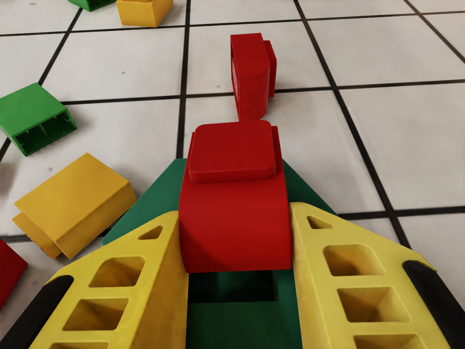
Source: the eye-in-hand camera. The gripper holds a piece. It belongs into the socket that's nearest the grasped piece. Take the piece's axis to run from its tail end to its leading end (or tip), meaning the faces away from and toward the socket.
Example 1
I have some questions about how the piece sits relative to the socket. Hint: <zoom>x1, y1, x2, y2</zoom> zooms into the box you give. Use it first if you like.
<zoom>130, 100, 350, 320</zoom>
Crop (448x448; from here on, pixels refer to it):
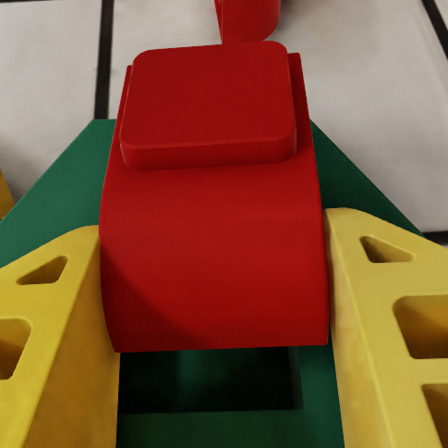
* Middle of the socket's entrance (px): (200, 277)
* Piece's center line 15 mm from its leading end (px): (212, 164)
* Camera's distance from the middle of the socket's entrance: 12.6 cm
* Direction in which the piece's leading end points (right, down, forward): [0.10, 0.75, 0.65]
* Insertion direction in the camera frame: [0.02, 0.65, 0.76]
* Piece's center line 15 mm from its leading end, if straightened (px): (220, 173)
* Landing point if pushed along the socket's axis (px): (221, 262)
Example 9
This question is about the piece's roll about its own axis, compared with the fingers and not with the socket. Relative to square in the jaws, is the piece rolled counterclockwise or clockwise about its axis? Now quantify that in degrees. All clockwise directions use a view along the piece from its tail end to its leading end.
0°
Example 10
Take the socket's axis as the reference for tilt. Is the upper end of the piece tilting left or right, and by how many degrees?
Left, 4 degrees
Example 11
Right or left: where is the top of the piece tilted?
left
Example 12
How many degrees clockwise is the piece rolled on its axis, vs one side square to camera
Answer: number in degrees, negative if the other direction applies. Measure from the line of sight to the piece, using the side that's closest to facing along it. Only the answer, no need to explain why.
6
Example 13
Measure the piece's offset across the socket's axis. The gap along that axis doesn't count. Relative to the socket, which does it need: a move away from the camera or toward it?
toward
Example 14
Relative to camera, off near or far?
Far
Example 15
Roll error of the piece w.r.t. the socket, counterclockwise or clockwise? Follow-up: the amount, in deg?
2° clockwise
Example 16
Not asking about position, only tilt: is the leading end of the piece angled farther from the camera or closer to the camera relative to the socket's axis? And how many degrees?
8° closer
